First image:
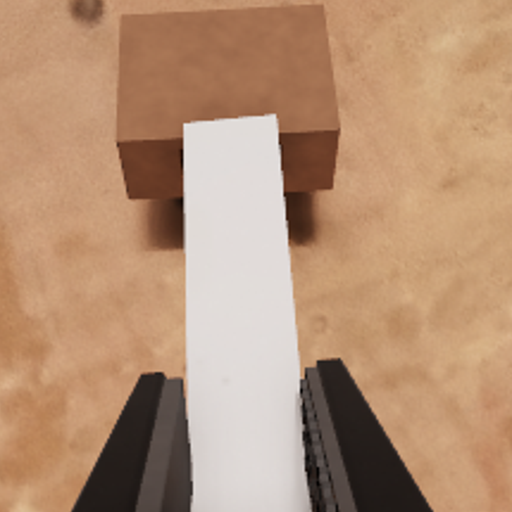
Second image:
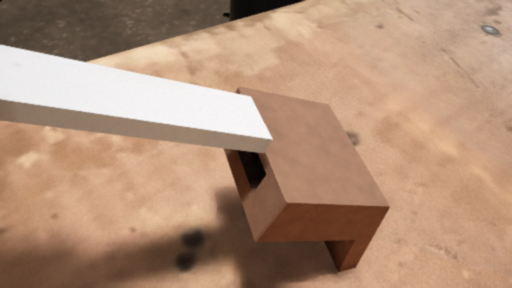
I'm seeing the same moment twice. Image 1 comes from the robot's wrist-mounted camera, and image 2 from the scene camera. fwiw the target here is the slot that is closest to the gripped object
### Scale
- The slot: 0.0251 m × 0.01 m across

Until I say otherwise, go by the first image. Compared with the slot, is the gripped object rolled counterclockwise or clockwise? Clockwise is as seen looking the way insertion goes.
Counterclockwise

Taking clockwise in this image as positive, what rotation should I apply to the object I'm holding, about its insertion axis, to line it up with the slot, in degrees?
+3°

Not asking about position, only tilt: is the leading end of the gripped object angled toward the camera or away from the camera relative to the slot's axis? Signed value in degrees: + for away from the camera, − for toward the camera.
1

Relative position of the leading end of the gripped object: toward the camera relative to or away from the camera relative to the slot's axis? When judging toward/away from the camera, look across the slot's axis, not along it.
Toward

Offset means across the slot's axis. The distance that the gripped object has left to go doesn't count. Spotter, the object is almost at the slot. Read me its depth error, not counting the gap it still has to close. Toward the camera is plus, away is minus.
+15.0 mm
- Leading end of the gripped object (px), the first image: [230, 128]
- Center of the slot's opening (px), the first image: [231, 160]
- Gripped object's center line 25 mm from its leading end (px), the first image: [235, 212]
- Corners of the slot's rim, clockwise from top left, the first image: [178, 148], [282, 143], [281, 172], [182, 177]
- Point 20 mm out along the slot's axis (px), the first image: [234, 224]
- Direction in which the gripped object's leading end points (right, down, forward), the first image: [-0.03, -0.88, 0.48]
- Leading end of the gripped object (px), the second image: [257, 123]
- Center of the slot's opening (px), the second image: [248, 155]
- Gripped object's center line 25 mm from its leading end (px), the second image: [184, 111]
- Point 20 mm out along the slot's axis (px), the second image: [195, 150]
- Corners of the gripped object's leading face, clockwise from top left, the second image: [250, 96], [272, 139], [263, 153], [243, 110]
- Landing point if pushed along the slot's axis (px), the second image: [268, 125]
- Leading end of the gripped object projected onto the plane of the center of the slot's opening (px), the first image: [230, 114]
